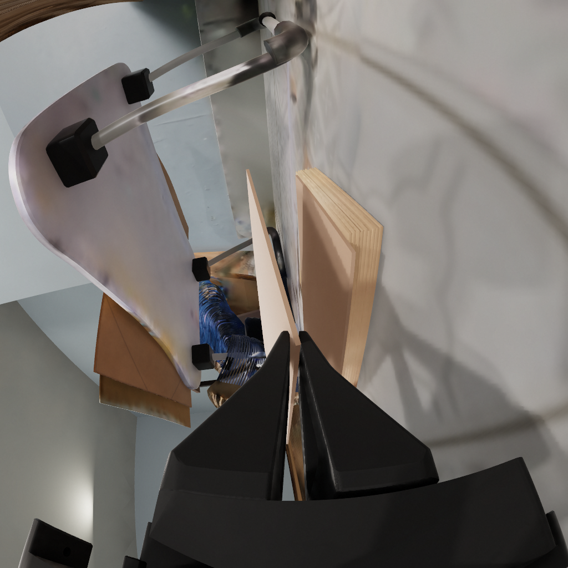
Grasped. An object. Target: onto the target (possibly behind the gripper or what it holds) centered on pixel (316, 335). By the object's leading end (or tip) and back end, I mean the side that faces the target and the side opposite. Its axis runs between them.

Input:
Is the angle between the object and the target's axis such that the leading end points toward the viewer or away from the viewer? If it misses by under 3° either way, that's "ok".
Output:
Away
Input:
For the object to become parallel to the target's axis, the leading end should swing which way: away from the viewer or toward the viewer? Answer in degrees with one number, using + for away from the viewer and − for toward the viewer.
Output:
-4
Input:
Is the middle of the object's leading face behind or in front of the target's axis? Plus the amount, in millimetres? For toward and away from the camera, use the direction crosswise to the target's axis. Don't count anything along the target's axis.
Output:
Hard to tell from this view: probably between 34.0 mm in front and 8.0 mm in front. A closer look or another angle would help.
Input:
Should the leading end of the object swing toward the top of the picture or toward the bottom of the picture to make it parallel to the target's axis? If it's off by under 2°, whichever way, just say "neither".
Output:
neither
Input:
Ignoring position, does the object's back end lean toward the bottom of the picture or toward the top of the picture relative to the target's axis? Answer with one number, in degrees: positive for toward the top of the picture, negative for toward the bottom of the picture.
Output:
-1
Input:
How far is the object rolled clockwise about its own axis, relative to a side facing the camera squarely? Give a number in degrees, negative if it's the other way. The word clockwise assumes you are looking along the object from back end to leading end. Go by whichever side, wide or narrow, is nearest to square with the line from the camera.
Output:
-26
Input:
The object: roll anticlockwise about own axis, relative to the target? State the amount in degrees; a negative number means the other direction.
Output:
-12
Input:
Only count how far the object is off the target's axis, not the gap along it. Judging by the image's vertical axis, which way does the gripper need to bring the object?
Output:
Up
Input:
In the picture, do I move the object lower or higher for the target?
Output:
Move it higher in the picture.
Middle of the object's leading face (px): [273, 348]
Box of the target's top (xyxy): [294, 177, 345, 442]
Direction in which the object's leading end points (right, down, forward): [0.98, -0.17, 0.14]
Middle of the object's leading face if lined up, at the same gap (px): [272, 343]
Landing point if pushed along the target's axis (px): [320, 339]
